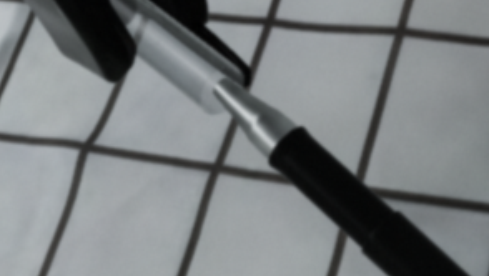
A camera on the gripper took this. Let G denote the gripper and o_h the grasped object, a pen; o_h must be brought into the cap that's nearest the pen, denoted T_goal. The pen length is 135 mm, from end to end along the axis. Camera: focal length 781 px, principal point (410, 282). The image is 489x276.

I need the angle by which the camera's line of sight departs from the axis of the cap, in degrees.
49°
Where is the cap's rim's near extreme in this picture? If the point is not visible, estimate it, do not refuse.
(208, 79)
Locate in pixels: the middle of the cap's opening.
(222, 90)
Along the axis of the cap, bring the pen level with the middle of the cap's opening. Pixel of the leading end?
(204, 73)
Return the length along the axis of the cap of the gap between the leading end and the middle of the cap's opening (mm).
4.0 mm
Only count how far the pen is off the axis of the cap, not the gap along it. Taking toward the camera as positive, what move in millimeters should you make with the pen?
-6.1 mm
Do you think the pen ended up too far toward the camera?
Yes
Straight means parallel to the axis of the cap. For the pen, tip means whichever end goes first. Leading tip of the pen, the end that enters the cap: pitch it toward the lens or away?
Away
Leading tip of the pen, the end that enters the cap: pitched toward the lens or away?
Toward the lens
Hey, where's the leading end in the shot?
(219, 85)
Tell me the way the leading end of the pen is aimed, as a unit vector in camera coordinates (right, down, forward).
[-0.74, -0.67, 0.06]
